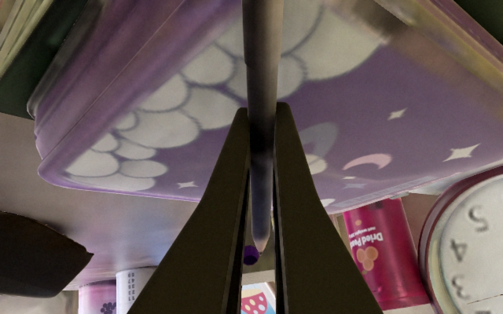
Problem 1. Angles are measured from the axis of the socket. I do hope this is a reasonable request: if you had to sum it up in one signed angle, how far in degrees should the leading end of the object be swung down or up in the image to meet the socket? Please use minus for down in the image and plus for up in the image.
+11°
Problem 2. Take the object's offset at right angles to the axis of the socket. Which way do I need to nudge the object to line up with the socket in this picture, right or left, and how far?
Left, 5.3 mm
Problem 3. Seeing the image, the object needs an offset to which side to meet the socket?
The left
